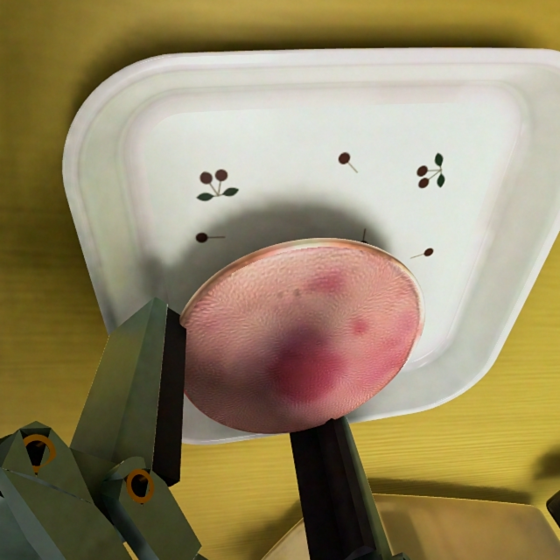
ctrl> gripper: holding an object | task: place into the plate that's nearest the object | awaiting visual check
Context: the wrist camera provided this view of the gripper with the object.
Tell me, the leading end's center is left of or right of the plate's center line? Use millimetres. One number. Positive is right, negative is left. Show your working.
Leading end at [302, 346], plate at [339, 299]
Gap along the axis ≈ 7.1 mm
Pushed straight in, it lands at [297, 332]
Its miss has a component of 51.0 px left
Scale that way ≈ 2.88 px/mm
Offset = 51.0 / 2.88 = 17.7 mm
So: -17.7
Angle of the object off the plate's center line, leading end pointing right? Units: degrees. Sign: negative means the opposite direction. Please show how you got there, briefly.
Leading end at [302, 346]
10 mm back along its center line: [309, 368]
If it were straight, that would be at [309, 369]
The difference has a component of 0.9 px right
At about 3.08 px/mm, that's 0.9 / 3.08 = 0.3 mm
Its back end leans asin(0.3 / 10) = 2° that way, so its leading end points left
So: -2
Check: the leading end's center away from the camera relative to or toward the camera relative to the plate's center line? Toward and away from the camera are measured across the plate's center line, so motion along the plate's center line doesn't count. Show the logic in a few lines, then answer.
Leading end at [302, 346], plate at [339, 299]
Gap along the axis ≈ 7.1 mm
Pushed straight in, it lands at [297, 332]
Its miss has a component of 15.9 px away from the camera
Scale that way ≈ 2.03 px/mm
Offset = 15.9 / 2.03 = 7.8 mm
So: Away
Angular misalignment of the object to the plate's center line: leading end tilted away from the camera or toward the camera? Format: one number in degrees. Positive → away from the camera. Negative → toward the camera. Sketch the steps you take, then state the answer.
If it were straight, the object would be seen about 48° from end-on
It's seen about 47° from end-on
Its back end leans 48 - 47 = 1° toward the camera, so its leading end points away from the camera
So: 1
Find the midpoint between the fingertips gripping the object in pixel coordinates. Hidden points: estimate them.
[243, 355]
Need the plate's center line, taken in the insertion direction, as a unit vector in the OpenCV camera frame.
[-0.19, -0.60, 0.78]
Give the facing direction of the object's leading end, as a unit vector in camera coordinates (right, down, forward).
[-0.21, -0.58, 0.79]
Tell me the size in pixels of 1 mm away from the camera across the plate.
2.1
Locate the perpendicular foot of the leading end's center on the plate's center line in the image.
[345, 313]
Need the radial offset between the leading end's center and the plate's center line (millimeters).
19.4
